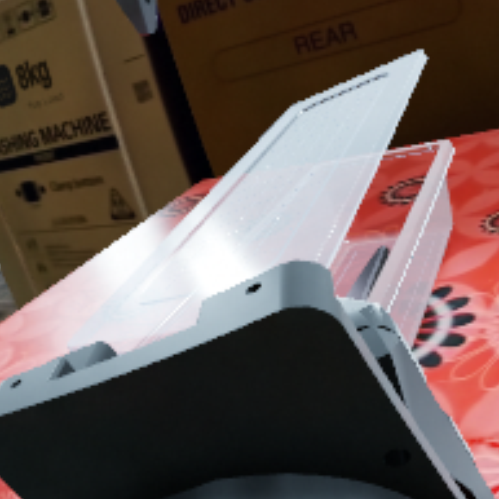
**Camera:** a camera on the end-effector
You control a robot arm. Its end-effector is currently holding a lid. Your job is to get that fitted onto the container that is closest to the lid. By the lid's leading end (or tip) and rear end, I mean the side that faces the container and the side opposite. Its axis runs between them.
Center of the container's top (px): [318, 237]
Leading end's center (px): [296, 171]
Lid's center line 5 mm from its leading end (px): [292, 163]
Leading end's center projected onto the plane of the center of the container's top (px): [318, 237]
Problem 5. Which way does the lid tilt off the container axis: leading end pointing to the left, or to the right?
Right
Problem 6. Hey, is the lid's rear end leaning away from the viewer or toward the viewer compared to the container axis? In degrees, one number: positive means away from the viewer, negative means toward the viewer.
0
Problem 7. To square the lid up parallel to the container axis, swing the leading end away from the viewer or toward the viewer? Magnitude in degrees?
0 deg
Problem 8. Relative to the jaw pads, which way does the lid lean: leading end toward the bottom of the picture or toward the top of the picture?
Down
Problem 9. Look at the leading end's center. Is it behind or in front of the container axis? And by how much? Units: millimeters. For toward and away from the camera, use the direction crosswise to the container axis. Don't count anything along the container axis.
Can't tell exactly from this view: probably between 13.0 mm in front and 3.0 mm behind. I'd look again from closer, or from another side.
